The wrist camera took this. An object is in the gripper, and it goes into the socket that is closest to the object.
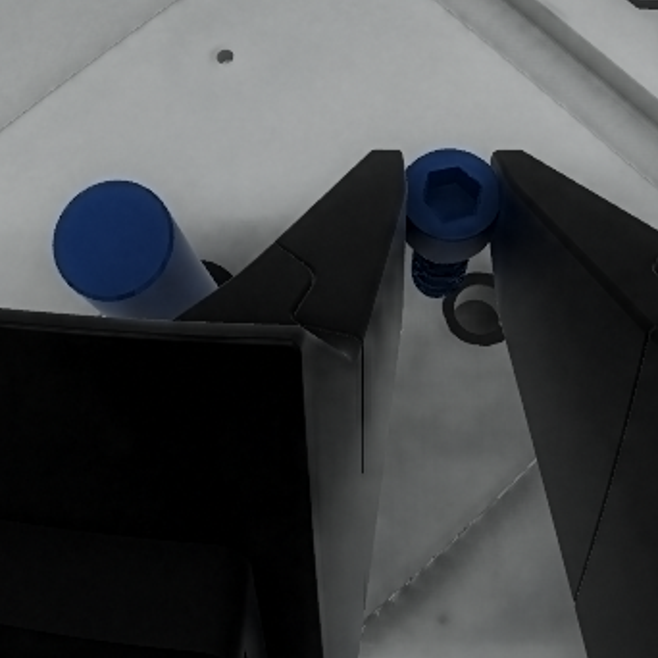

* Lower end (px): [437, 273]
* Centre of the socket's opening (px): [480, 308]
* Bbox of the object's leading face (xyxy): [411, 248, 464, 297]
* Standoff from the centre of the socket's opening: 13.6 mm
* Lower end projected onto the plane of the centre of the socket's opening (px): [433, 297]
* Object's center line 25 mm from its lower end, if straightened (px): [448, 212]
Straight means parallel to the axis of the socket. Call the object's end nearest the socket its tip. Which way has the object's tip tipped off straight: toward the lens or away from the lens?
Toward the lens, by 3°.
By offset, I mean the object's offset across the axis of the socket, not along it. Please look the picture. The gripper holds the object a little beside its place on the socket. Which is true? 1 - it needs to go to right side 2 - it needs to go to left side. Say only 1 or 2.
1
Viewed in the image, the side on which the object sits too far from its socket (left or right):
Left
